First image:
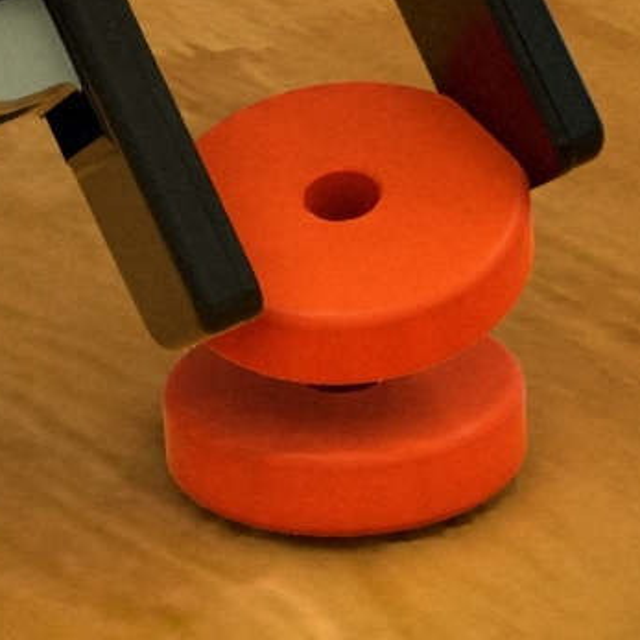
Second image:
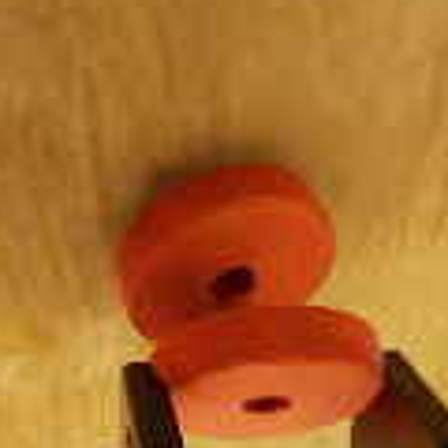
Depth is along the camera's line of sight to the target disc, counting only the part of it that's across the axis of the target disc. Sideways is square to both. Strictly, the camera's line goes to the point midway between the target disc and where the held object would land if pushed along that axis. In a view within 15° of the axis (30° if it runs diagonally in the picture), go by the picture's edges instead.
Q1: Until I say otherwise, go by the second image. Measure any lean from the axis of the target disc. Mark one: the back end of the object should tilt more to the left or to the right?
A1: right
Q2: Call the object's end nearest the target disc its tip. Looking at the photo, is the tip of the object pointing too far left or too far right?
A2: It's pointing too far right.
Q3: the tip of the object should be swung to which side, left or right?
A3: left
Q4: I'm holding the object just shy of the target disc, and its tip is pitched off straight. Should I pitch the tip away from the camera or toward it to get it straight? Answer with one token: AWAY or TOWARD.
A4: AWAY
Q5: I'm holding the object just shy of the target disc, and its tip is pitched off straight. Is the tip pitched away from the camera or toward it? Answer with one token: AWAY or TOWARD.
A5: TOWARD
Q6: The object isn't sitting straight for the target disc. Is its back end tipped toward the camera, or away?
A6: Away
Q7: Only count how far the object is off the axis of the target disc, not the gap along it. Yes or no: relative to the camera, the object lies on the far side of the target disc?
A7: Yes
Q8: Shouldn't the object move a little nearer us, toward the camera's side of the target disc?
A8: Yes
